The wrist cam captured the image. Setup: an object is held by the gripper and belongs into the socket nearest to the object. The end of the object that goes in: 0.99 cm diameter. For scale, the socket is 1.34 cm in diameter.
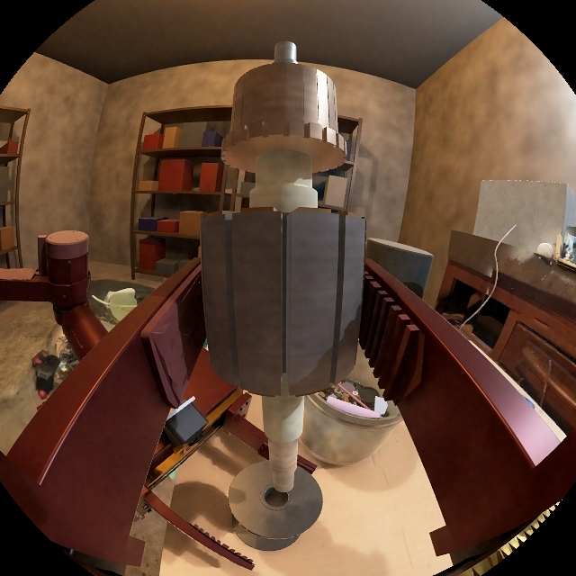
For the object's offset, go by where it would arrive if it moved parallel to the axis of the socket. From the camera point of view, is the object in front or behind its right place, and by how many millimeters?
In front, 1.7 mm
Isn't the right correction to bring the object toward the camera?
No
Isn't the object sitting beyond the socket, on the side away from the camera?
No
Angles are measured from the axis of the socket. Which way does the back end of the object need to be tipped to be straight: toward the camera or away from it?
The back end needs to be tipped toward the camera.
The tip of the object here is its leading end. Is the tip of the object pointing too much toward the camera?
Yes
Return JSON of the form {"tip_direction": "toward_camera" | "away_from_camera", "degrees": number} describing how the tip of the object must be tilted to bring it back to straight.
{"tip_direction": "away_from_camera", "degrees": 5.3}
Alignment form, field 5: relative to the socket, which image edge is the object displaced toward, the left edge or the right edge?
Right edge
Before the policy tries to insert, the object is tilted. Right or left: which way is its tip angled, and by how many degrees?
Right, 8.9 degrees
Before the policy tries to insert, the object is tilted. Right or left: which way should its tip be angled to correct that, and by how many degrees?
Left, 8.9 degrees
